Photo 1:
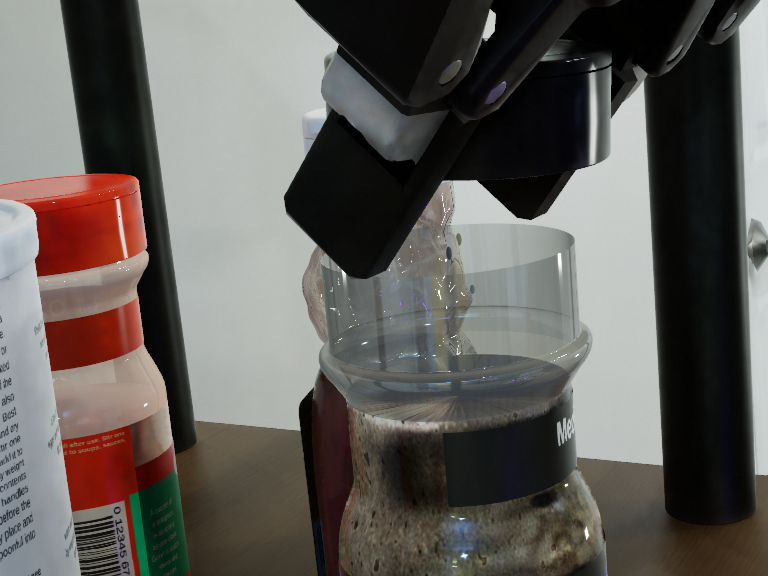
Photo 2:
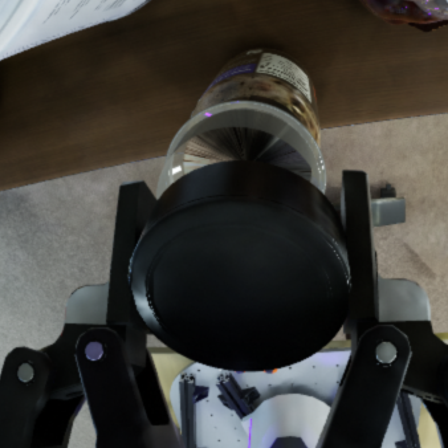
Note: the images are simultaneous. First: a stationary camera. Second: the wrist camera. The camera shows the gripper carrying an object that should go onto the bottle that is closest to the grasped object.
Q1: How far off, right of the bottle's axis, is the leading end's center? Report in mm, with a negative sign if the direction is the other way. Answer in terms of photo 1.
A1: 5.3
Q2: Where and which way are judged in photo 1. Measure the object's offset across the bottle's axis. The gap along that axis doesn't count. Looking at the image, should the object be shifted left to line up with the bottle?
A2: Yes
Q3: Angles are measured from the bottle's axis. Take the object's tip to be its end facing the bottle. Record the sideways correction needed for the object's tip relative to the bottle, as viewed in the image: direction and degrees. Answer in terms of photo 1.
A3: Right, 3°
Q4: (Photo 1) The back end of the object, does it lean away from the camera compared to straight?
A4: No
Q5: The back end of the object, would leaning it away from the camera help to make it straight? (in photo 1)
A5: Yes
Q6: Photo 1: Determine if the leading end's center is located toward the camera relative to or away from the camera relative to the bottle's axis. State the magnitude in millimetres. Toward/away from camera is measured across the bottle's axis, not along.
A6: 0.5 mm away
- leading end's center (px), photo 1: (468, 154)
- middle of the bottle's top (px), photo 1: (453, 336)
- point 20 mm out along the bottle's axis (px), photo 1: (445, 233)
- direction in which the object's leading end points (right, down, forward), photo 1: [0.03, 0.97, 0.26]
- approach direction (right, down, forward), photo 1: [0.09, 0.97, 0.22]
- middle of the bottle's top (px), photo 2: (243, 182)
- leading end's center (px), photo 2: (245, 250)
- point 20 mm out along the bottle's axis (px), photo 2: (236, 211)
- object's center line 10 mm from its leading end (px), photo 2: (241, 275)
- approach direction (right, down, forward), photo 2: [0.10, -0.52, 0.85]
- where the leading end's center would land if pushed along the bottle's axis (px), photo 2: (255, 193)
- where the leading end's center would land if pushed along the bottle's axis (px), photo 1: (481, 334)
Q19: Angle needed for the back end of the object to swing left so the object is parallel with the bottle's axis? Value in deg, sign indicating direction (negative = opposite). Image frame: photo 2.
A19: 1
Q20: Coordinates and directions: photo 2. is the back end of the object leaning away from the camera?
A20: yes
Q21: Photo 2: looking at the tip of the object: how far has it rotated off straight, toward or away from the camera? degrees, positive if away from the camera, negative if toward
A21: -4°
